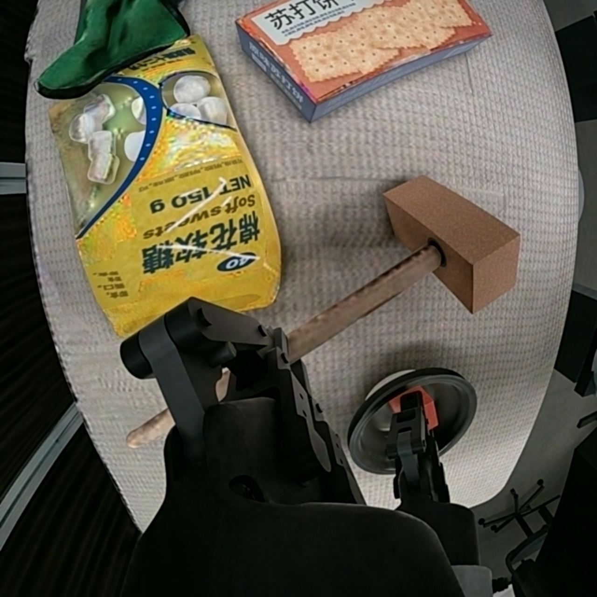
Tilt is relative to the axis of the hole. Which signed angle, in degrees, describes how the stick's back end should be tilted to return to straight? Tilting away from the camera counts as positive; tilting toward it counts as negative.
+9.2°
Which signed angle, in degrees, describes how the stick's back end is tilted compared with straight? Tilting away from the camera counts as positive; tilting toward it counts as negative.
-9.2°
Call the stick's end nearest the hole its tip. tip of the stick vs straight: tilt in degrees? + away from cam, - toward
+9.2°
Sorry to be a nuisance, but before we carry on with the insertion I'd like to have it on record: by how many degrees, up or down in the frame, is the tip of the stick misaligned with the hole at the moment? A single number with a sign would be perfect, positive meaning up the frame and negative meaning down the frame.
+4.3°
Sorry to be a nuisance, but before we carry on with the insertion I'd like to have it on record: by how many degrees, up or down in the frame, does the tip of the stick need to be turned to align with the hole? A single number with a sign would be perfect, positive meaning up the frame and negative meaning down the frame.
-4.3°
